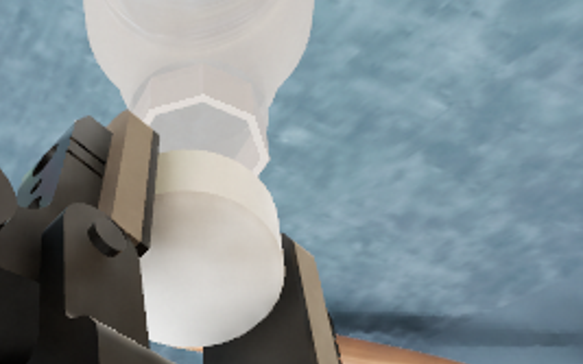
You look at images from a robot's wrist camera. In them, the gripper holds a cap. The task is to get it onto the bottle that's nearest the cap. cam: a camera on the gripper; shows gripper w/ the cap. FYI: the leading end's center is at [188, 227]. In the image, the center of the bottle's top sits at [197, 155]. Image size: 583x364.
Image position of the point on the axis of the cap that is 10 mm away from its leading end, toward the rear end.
[187, 261]
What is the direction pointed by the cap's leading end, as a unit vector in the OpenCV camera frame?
[0.08, -0.46, 0.89]
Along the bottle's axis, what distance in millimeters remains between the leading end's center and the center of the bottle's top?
10.4 mm
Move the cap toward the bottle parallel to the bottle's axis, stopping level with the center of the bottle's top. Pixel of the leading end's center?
[188, 189]
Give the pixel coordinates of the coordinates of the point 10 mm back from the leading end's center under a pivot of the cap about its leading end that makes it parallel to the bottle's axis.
[187, 267]
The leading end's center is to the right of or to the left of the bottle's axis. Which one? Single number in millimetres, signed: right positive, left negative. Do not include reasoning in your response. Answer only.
-1.6
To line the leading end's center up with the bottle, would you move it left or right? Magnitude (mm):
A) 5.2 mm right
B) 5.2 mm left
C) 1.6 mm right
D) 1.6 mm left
C
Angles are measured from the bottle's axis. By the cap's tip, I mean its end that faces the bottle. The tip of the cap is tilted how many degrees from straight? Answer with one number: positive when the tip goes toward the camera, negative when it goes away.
-7.0°
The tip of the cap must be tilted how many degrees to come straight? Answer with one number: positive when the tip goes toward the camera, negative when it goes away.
+7.0°
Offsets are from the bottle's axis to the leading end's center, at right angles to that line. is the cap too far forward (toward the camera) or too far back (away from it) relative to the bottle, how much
too far back, 7.8 mm
